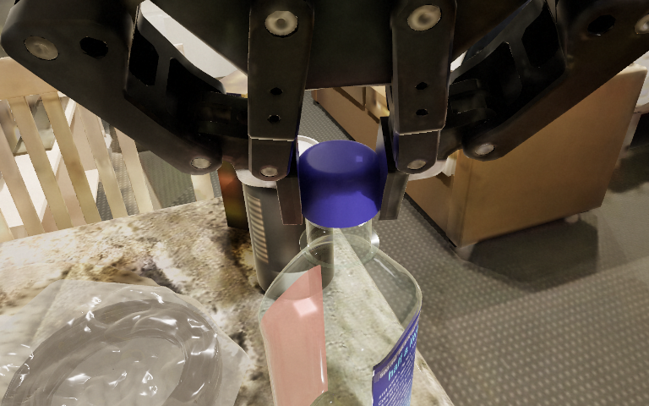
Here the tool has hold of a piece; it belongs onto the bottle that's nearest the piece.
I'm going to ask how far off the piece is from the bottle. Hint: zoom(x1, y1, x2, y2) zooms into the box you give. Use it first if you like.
zoom(280, 120, 420, 260)
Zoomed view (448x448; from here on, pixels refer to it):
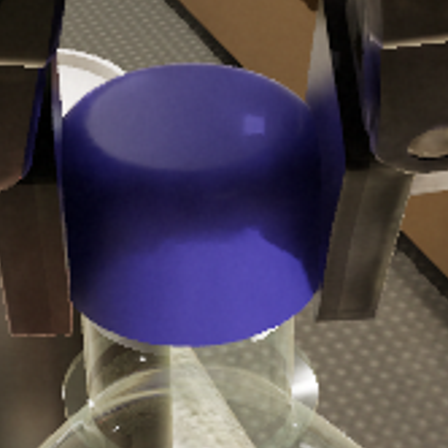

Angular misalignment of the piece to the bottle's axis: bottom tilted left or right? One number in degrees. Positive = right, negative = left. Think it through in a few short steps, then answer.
Bottom at [190, 263]
20 mm back along its center line: [187, 117]
If it were straight, that would be at [186, 111]
The difference has a component of 0.9 px right
At about 9.08 px/mm, that's 0.9 / 9.08 = 0.1 mm
Its upper end leans asin(0.1 / 20) = 0° that way
So: 0

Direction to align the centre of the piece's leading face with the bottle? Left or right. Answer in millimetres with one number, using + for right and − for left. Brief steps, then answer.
Bottom at [190, 263], bottle at [187, 292]
Gap along the axis ≈ 3.7 mm
Pushed straight on, it lands at [191, 289]
Its miss has a component of 3.9 px right
Scale that way ≈ 8.4 px/mm
Offset = 3.9 / 8.4 = 0.5 mm
So: -0.5

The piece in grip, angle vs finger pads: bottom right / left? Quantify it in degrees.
0 degrees

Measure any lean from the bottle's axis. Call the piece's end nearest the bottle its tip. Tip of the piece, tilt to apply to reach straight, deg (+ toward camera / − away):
4°

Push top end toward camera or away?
away
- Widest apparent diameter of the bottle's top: 214 px
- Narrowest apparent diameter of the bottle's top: 121 px
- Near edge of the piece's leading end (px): [192, 349]
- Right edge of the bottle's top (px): [295, 289]
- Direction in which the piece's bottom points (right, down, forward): [0.04, 0.80, 0.60]
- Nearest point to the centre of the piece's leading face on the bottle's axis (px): [186, 266]
